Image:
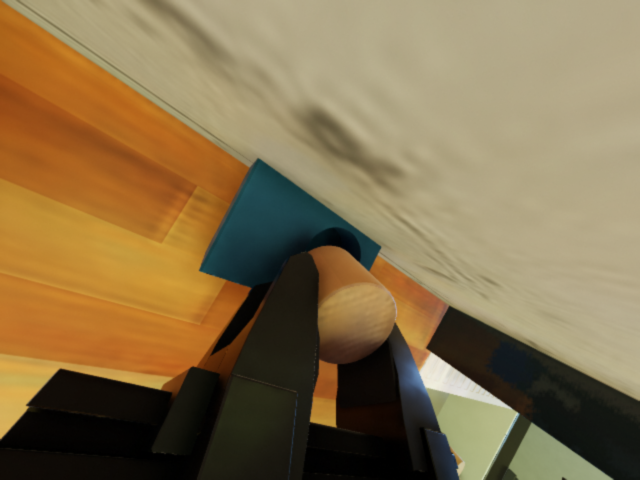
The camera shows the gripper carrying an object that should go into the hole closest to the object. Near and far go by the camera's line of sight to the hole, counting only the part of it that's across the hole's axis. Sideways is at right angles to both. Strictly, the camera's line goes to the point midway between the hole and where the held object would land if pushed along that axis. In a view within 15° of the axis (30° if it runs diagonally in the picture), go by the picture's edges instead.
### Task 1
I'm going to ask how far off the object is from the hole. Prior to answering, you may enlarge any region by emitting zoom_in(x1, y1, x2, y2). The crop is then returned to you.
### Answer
zoom_in(250, 190, 410, 350)
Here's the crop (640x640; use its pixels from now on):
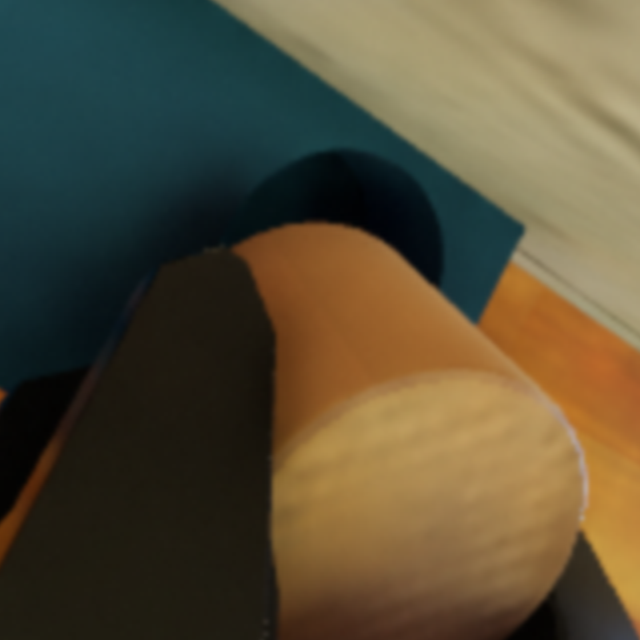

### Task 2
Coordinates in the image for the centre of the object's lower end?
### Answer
[299, 349]

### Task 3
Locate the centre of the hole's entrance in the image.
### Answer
[334, 279]

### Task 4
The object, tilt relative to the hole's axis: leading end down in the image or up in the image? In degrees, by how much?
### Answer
up, 10 degrees

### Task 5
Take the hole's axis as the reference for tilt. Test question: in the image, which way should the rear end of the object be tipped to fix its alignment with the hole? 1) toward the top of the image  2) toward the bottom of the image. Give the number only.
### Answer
1

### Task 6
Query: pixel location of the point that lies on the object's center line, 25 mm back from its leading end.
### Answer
[394, 509]

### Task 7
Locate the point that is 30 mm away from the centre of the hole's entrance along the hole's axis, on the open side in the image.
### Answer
[512, 389]

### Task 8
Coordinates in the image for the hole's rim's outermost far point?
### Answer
[415, 341]

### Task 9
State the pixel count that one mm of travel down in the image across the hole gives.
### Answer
8.9

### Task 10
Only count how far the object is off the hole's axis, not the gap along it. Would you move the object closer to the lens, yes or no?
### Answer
No

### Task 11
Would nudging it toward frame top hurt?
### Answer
No

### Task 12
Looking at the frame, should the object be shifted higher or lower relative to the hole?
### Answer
Higher

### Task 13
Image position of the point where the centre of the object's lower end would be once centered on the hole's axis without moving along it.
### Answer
[358, 294]

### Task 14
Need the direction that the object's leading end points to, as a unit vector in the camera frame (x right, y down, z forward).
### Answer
[-0.27, -0.32, 0.91]

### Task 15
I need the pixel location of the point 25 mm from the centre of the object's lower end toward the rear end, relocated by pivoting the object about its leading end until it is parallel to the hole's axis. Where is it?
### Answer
[440, 469]

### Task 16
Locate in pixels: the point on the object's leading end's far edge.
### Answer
[389, 412]

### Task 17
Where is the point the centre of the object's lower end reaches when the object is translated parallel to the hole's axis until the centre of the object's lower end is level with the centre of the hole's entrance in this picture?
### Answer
[277, 331]
